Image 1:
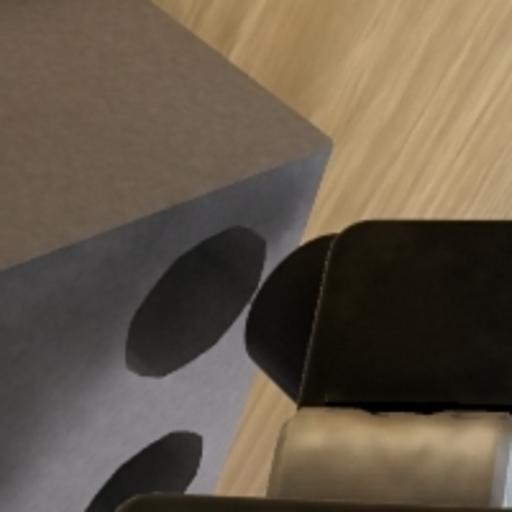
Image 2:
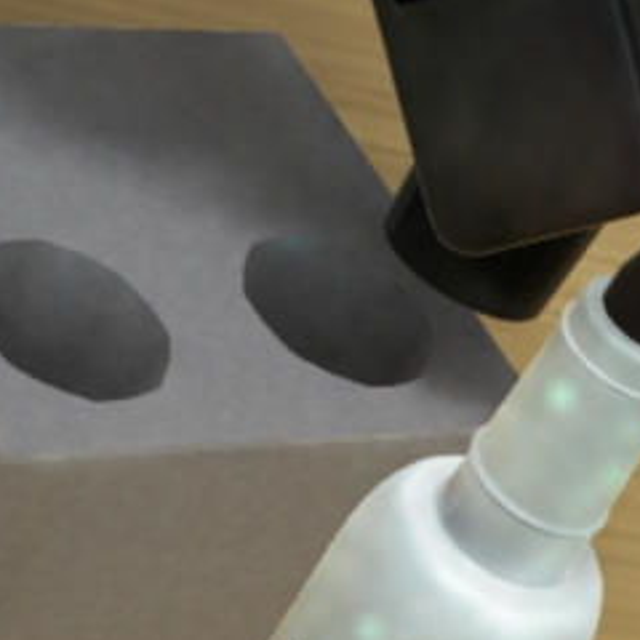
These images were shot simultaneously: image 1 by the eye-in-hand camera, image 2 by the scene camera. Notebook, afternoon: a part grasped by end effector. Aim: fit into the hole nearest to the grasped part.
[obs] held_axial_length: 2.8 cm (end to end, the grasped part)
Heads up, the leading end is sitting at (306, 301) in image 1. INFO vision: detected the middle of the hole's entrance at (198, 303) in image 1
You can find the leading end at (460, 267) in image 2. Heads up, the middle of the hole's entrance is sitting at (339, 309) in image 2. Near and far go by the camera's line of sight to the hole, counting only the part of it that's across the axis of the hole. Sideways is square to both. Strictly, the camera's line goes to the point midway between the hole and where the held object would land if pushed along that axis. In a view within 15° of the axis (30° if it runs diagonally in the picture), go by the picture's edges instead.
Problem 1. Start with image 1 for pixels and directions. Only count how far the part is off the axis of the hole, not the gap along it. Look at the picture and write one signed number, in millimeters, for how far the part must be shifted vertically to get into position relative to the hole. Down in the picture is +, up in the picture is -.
+7.2 mm
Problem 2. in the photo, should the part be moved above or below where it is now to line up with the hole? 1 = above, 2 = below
2
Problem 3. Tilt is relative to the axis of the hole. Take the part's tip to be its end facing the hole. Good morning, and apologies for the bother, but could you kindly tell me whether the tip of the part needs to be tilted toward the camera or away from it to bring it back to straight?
Toward
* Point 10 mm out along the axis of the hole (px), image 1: (265, 361)
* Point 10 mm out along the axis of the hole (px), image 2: (390, 228)
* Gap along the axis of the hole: 9.5 mm
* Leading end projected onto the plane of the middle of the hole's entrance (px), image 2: (411, 343)
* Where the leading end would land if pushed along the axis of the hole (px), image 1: (241, 247)
